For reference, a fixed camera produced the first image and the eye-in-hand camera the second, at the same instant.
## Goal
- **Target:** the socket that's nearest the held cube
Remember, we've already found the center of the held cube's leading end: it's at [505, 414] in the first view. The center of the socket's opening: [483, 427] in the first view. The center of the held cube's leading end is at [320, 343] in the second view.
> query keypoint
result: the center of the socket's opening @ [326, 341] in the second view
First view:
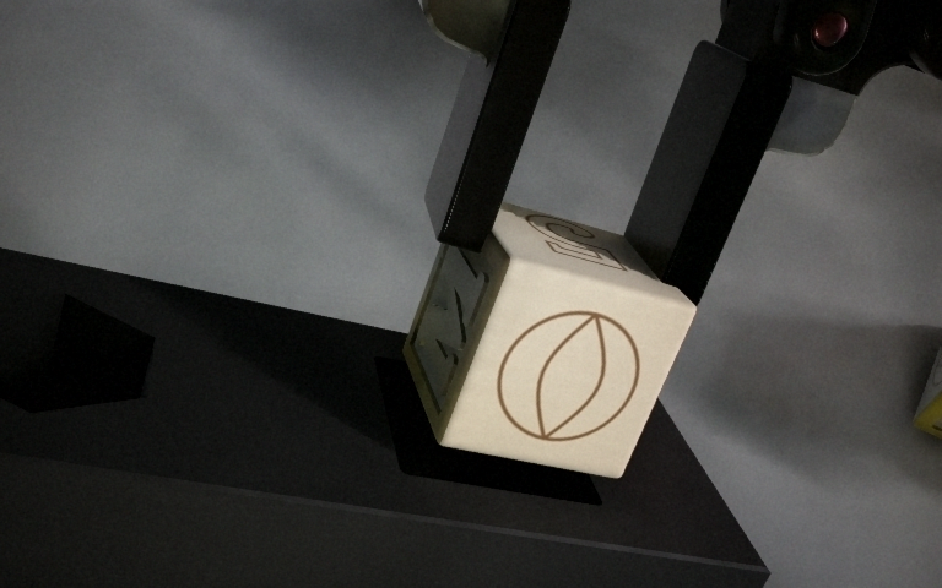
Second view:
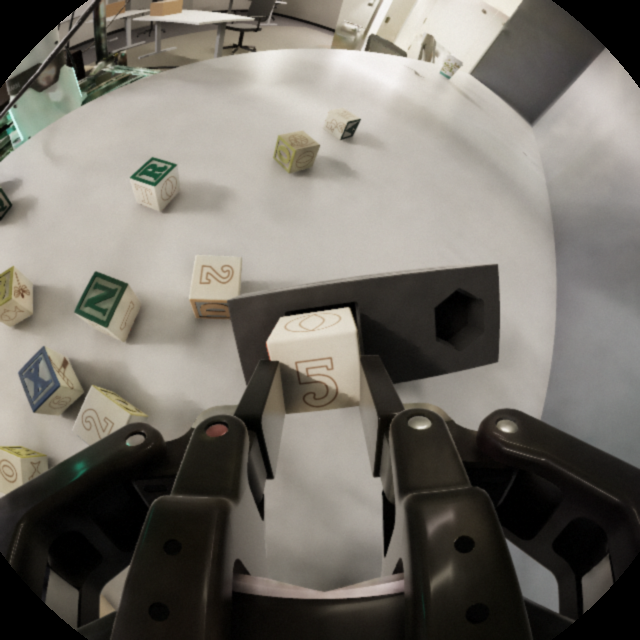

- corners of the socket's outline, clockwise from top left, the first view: [373, 355], [548, 390], [604, 506], [400, 473]
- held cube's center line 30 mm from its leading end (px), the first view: [574, 245]
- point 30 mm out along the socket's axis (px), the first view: [551, 264]
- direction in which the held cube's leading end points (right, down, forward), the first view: [-0.34, 0.89, 0.32]
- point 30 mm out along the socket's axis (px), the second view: [326, 365]
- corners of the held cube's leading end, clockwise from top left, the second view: [279, 316], [350, 306], [358, 369], [292, 377]
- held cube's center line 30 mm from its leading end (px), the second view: [317, 376]
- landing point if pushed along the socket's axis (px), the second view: [320, 341]
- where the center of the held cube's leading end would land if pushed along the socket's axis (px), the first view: [498, 430]

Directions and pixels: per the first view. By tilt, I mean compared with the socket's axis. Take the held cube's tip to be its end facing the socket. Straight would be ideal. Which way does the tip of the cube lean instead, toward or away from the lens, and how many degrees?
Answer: Toward the lens, 4°

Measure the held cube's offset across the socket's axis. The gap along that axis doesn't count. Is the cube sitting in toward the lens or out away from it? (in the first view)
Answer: out

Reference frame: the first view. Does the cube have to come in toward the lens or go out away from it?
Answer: in

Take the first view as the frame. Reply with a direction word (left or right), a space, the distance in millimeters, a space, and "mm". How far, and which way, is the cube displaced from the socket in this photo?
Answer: right 2.5 mm

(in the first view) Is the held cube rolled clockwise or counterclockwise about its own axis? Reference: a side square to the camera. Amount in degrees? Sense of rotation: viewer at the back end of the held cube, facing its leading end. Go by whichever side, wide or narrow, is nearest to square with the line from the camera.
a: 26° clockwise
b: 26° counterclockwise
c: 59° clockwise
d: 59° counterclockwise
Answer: b

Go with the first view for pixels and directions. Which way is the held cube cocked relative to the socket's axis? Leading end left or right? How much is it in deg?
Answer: right, 1°

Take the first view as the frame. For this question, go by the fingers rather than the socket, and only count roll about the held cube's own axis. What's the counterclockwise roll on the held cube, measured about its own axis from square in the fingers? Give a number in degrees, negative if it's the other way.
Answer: 6
